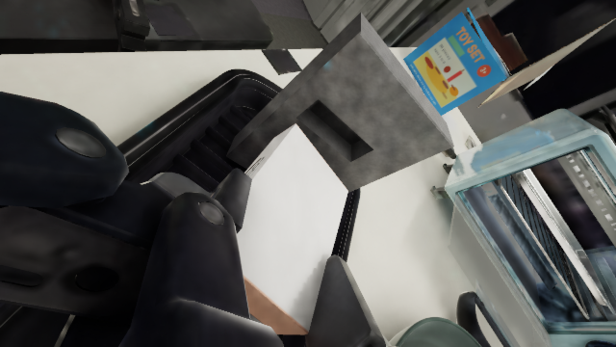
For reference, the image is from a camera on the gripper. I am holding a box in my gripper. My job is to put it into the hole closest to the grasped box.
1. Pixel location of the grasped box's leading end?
(312, 165)

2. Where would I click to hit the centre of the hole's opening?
(336, 134)

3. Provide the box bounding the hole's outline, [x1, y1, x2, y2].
[295, 99, 374, 162]

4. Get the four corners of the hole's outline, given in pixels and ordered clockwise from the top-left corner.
(295, 117), (318, 99), (374, 149), (350, 162)

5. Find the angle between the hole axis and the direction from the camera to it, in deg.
42°

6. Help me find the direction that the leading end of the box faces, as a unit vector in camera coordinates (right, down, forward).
[0.30, -0.58, 0.76]

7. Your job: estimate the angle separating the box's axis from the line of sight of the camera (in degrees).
39°

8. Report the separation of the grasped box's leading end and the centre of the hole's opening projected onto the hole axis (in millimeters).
24.7 mm

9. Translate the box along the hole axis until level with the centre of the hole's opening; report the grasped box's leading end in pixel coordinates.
(317, 133)

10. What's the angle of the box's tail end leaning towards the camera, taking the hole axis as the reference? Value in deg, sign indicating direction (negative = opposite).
+13

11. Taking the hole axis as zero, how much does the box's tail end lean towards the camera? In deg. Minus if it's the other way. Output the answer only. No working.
+13

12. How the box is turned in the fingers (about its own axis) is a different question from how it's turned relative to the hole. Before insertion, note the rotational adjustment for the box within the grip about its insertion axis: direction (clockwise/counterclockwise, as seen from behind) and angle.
Counterclockwise, 6°

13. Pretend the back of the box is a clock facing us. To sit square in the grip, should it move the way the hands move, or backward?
It should move backward, 6°.

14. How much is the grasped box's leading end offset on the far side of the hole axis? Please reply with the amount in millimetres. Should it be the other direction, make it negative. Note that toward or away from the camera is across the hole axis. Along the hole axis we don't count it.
+1.0

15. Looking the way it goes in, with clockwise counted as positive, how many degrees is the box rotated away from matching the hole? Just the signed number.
+5

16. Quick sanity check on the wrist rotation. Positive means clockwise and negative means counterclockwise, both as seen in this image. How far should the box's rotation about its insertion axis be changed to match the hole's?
-5°

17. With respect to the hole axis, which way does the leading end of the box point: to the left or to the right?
Right

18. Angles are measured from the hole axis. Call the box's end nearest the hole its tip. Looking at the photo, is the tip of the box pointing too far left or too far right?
It's pointing too far right.
